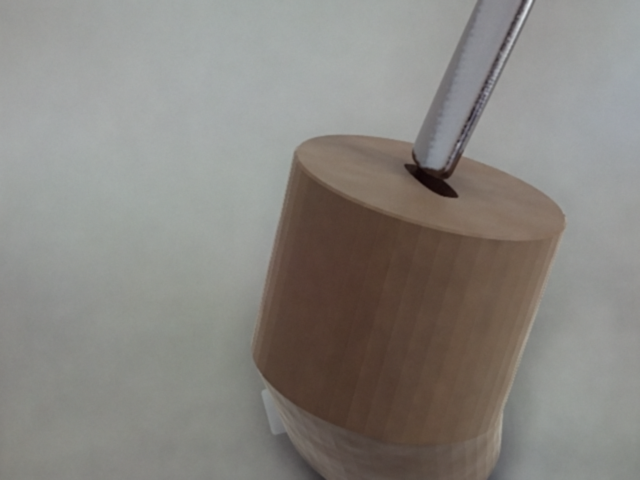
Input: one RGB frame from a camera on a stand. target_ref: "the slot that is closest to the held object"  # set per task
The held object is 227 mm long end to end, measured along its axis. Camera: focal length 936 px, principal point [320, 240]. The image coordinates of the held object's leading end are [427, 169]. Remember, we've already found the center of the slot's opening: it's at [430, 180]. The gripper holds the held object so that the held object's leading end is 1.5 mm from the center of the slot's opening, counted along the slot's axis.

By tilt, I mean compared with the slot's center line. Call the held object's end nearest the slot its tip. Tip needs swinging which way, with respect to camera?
Away from the camera.
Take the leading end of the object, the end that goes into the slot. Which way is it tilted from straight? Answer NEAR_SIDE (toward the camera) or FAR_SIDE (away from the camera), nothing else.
NEAR_SIDE
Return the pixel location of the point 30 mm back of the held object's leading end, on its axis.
[482, 50]
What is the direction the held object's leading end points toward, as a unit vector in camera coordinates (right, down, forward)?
[-0.38, 0.88, 0.29]
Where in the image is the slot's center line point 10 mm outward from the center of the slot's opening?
[441, 139]
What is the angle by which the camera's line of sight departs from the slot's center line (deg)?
75 degrees
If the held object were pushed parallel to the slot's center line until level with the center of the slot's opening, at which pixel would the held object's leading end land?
[425, 175]
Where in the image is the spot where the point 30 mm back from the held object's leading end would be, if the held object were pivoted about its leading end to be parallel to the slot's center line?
[462, 44]
